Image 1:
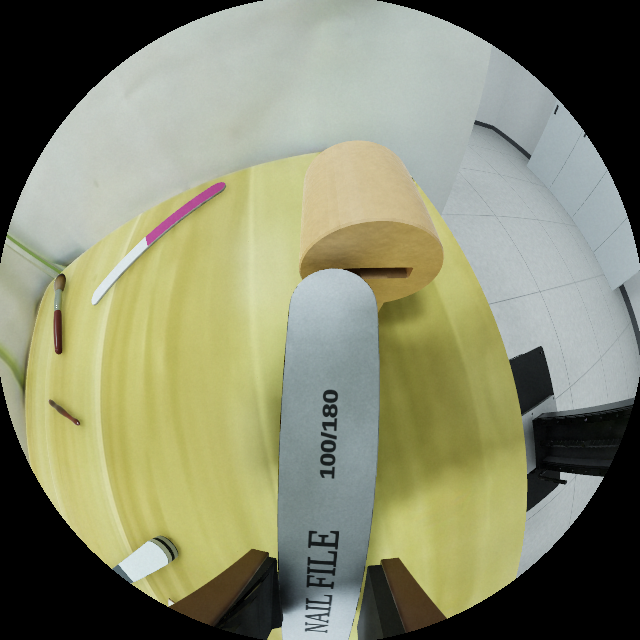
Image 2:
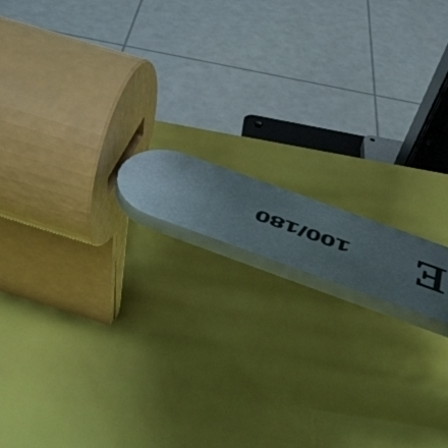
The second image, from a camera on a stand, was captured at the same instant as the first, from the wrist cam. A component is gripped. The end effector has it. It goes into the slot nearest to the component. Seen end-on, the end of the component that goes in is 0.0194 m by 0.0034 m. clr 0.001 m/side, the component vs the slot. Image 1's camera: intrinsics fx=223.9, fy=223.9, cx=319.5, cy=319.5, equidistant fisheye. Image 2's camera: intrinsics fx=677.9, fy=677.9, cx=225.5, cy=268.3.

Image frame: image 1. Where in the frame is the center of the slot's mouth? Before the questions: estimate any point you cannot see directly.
x=373, y=273
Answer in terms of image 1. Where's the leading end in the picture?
x=333, y=271
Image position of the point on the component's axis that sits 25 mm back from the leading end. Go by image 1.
x=331, y=378
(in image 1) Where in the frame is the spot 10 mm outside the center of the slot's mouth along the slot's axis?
x=378, y=307
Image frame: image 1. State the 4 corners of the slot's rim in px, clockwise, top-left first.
x=333, y=269, x=413, y=267, x=408, y=278, x=333, y=280
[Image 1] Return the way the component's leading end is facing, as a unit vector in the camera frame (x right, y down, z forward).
[0.04, -0.94, 0.35]
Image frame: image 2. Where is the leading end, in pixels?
x=119, y=172
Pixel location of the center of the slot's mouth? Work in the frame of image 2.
x=126, y=155
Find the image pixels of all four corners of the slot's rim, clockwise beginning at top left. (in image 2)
x=144, y=115, x=143, y=135, x=106, y=198, x=107, y=178
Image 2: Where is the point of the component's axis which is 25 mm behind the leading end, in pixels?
x=242, y=216
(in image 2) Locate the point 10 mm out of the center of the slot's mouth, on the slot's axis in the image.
x=172, y=169
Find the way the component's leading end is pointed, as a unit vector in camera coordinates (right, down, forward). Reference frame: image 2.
[-0.94, -0.34, 0.07]
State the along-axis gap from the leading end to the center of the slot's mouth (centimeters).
0.24 cm
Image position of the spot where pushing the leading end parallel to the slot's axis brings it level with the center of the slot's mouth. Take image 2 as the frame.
x=108, y=168
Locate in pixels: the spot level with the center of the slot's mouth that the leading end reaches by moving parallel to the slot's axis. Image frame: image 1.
x=333, y=263
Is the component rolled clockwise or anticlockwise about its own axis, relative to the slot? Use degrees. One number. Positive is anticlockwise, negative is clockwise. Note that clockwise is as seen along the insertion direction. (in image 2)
-1
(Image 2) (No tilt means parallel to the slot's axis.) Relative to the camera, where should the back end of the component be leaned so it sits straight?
Away from the camera
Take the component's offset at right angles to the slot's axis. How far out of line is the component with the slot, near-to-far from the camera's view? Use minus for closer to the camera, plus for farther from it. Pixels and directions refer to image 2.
-11.1 mm
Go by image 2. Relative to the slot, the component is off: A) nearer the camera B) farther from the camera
A
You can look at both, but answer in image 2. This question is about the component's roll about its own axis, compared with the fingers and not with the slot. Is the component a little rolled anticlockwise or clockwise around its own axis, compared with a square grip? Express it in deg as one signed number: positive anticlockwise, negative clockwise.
-1
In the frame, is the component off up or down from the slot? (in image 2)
down
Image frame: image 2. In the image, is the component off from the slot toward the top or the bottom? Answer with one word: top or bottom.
bottom
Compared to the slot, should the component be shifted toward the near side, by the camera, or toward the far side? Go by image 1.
Toward the far side, 6.1 mm.
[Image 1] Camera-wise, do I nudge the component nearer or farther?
farther
